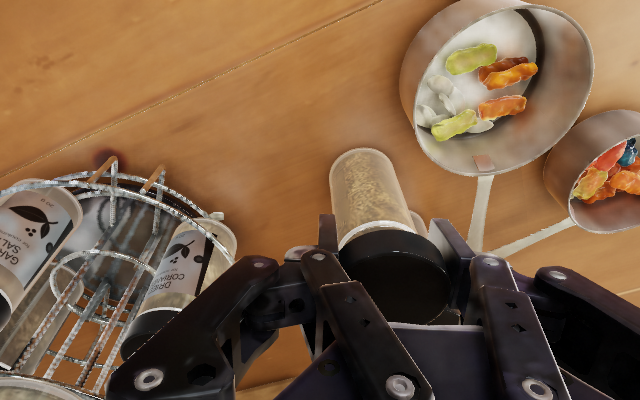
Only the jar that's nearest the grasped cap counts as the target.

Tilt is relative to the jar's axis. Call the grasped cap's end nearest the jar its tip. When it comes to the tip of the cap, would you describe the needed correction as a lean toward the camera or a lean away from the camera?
Toward
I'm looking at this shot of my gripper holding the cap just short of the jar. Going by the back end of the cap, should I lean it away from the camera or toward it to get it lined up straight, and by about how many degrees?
Away from the camera, 2.3°
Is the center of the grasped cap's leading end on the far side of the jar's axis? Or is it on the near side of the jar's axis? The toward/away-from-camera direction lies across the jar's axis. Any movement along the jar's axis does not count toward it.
Near side
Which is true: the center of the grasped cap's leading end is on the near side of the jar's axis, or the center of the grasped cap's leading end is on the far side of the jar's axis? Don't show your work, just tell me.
Near side
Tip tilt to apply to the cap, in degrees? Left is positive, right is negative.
+3.8°
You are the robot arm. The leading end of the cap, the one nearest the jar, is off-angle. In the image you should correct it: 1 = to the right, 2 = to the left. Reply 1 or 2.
2
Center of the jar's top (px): (379, 256)
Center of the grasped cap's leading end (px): (387, 272)
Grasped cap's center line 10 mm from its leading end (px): (389, 291)
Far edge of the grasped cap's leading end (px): (395, 308)
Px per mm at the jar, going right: 2.0
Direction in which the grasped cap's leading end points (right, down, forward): [0.04, -0.56, 0.82]
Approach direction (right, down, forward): [-0.03, -0.58, 0.81]
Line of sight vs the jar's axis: 45.3 deg
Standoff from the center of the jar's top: 3.2 cm
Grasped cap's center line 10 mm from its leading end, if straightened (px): (391, 292)
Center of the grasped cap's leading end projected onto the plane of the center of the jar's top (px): (375, 222)
